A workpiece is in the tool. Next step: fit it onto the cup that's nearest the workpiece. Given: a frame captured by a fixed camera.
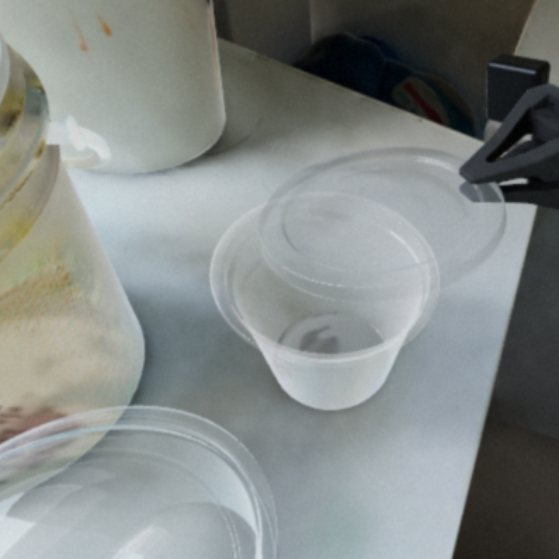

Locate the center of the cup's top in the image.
x=333, y=266
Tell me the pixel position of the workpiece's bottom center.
x=386, y=216
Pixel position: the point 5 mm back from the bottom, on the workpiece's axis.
x=384, y=208
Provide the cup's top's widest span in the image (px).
230 px
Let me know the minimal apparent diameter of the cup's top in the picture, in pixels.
172 px
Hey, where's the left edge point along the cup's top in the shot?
x=211, y=255
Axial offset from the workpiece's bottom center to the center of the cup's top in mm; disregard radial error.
29.6 mm
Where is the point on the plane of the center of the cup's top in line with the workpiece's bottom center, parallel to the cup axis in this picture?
x=381, y=253
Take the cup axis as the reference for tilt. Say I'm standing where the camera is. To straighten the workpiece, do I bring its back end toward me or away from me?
Toward
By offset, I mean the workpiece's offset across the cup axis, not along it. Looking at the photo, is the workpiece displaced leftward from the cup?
No
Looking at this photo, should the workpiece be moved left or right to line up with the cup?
It should be moved left.
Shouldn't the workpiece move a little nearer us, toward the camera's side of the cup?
Yes
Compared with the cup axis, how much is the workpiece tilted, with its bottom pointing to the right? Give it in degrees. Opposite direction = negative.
14
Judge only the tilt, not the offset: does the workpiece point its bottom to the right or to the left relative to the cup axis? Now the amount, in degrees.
Right, 14°
